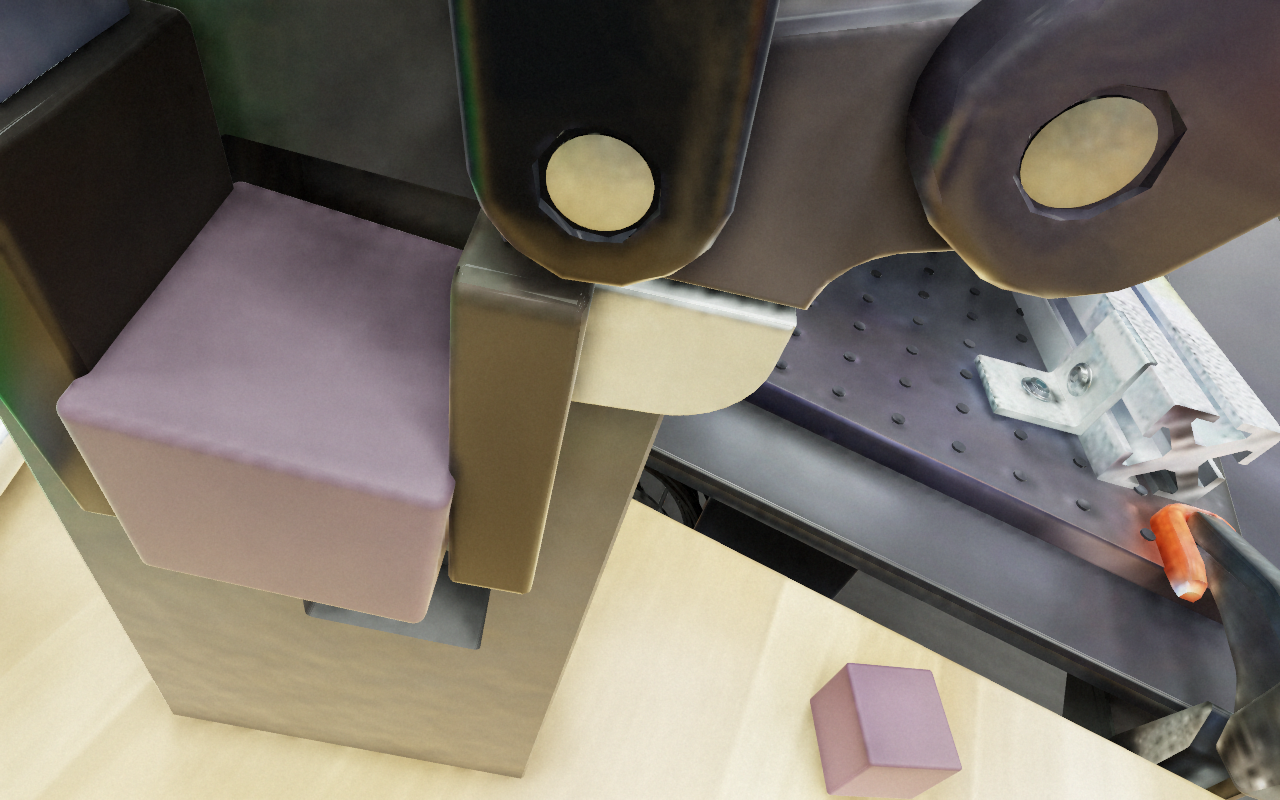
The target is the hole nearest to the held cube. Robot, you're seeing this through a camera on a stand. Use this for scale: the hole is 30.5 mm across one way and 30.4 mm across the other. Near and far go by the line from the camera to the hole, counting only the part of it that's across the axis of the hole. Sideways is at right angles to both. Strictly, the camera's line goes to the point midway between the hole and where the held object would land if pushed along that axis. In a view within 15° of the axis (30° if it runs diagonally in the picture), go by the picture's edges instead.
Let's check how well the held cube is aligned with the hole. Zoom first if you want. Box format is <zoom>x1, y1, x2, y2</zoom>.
<zoom>30, 0, 810, 780</zoom>
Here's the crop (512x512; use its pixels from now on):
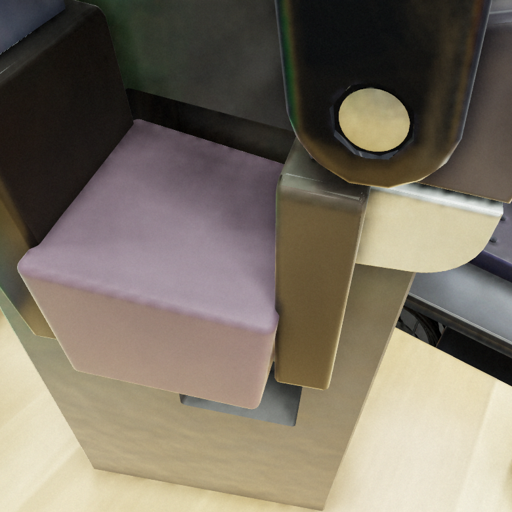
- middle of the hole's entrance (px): [236, 202]
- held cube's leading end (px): [230, 207]
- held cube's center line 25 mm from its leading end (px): [160, 351]
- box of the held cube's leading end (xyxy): [133, 113, 325, 275]
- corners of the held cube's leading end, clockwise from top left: [133, 113], [325, 173], [300, 275], [153, 234]
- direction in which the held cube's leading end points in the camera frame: [0.11, -0.77, 0.63]
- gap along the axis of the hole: 0.0018 m
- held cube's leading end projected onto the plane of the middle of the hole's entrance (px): [234, 200]
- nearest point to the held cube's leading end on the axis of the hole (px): [232, 209]
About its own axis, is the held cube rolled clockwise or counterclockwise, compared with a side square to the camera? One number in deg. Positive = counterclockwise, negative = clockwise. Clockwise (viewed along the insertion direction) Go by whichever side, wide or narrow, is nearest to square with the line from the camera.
14
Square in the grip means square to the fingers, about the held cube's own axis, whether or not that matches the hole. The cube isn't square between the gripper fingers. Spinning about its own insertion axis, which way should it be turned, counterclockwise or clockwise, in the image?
counterclockwise
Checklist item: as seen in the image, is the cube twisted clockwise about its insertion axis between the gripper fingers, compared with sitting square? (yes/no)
Yes
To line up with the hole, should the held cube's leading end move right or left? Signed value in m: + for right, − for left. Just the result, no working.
0.0005
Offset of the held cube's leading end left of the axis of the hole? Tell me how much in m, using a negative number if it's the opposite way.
0.0005
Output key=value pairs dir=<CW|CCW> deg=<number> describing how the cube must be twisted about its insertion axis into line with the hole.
dir=CCW deg=5
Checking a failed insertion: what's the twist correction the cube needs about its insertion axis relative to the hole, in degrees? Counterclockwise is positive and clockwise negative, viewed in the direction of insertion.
5°
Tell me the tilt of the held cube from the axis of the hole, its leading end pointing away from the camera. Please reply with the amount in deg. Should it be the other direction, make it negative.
-6
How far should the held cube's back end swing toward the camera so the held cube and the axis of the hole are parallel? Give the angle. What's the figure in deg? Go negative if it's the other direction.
6
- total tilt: 7°
